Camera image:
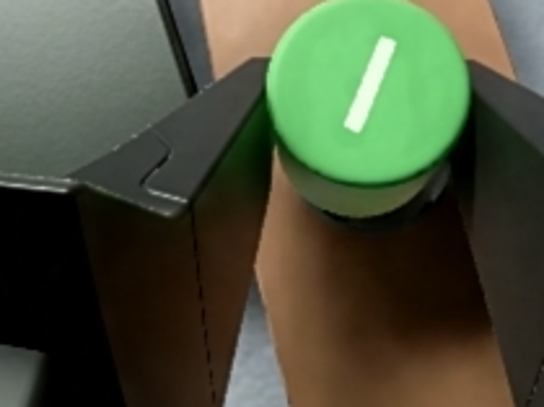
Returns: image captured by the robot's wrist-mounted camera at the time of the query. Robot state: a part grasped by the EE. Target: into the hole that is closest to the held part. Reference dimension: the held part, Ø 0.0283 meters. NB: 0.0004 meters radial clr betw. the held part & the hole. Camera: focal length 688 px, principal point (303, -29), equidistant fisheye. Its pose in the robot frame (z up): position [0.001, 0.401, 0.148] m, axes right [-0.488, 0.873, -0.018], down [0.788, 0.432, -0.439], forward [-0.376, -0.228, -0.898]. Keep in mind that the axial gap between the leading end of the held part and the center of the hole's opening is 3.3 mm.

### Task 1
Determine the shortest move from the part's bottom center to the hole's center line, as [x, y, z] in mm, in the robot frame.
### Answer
[-0.5, 3.0, 0.0]
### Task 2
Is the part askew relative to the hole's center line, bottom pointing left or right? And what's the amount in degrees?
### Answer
0°
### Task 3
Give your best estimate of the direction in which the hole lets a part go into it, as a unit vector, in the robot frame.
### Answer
[0.00, 0.00, -1.00]
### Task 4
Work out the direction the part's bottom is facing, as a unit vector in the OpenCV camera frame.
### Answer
[0.01, 0.48, 0.88]
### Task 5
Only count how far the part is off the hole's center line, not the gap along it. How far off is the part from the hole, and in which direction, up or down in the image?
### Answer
1.1 mm up
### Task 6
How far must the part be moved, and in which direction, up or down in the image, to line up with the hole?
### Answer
1.1 mm down
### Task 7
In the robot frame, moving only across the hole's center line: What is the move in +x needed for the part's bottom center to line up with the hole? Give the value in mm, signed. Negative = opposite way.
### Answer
-0.5
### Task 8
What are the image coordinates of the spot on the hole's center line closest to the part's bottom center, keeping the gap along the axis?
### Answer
(374, 143)
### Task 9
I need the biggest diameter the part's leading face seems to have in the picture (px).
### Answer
163
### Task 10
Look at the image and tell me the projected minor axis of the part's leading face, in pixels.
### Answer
155
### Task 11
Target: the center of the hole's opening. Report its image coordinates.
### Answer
(372, 147)
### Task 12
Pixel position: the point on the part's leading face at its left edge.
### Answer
(275, 138)
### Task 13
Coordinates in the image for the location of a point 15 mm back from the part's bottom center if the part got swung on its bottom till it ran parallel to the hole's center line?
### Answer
(363, 116)
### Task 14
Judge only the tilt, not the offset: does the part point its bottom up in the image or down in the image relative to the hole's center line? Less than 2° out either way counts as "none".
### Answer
Down
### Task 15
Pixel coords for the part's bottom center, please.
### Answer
(357, 137)
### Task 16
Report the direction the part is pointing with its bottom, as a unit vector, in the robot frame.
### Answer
[0.04, 0.02, -1.00]
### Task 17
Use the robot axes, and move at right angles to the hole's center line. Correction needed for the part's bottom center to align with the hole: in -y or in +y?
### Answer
+y
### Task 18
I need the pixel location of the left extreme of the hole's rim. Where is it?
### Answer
(290, 148)
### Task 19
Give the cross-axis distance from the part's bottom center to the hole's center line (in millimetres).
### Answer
3.1
